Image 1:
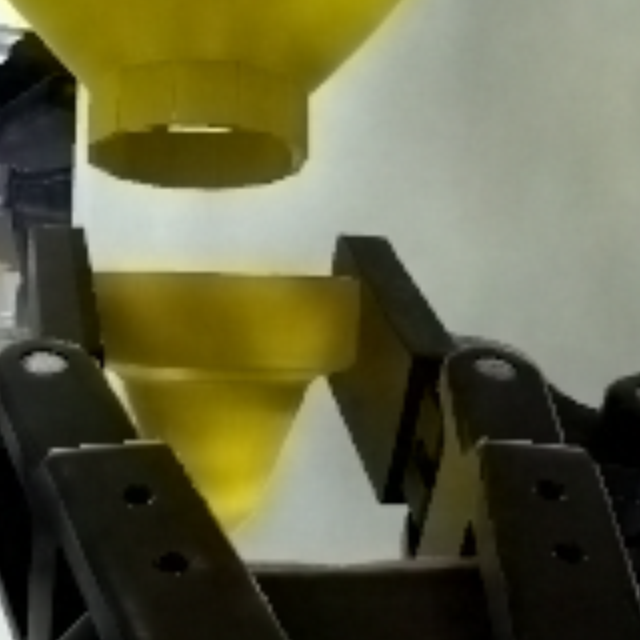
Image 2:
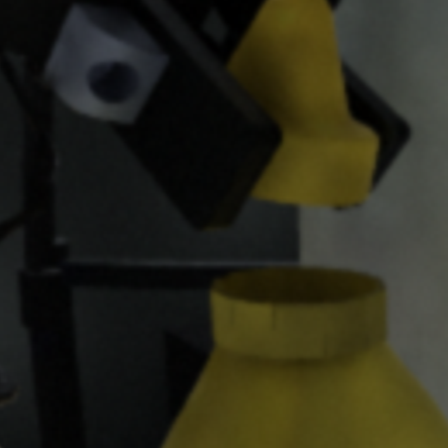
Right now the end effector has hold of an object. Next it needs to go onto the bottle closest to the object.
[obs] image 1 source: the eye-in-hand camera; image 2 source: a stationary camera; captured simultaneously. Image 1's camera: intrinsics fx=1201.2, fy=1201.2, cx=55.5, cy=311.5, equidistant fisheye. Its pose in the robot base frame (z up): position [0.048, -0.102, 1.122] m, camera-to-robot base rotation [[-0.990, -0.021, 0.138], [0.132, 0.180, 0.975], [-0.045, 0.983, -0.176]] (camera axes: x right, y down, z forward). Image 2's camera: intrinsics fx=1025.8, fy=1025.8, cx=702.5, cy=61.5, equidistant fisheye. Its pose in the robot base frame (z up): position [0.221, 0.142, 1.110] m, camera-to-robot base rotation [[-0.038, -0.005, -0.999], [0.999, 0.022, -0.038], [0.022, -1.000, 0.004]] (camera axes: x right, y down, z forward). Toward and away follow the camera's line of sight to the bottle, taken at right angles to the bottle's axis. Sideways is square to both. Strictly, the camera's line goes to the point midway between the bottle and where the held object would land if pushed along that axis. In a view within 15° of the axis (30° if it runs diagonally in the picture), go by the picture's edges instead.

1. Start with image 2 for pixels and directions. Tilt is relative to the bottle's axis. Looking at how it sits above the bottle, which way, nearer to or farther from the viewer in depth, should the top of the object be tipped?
Away from the viewer
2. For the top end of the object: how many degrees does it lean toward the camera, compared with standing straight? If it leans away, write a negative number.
+5°
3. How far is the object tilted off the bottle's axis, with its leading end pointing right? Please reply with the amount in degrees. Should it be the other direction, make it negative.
-10
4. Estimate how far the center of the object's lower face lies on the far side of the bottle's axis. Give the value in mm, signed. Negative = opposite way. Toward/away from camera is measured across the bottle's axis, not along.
+6
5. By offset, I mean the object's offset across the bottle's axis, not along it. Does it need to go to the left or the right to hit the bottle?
right
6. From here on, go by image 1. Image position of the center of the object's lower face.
[217, 275]
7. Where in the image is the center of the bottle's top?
[196, 159]
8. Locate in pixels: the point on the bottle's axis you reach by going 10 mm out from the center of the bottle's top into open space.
[195, 226]
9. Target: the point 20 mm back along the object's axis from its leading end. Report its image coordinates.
[213, 423]
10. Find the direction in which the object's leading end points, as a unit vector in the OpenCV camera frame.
[0.03, -1.00, -0.01]
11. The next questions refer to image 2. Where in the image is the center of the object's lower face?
[268, 177]
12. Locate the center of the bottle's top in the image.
[298, 284]
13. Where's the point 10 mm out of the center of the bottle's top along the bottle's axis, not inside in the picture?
[296, 229]
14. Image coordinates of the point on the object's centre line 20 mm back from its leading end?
[287, 70]
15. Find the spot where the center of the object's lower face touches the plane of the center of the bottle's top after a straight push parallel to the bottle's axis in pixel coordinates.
[270, 277]
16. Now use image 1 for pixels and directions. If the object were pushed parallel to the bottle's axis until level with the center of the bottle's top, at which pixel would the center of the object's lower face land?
[219, 144]
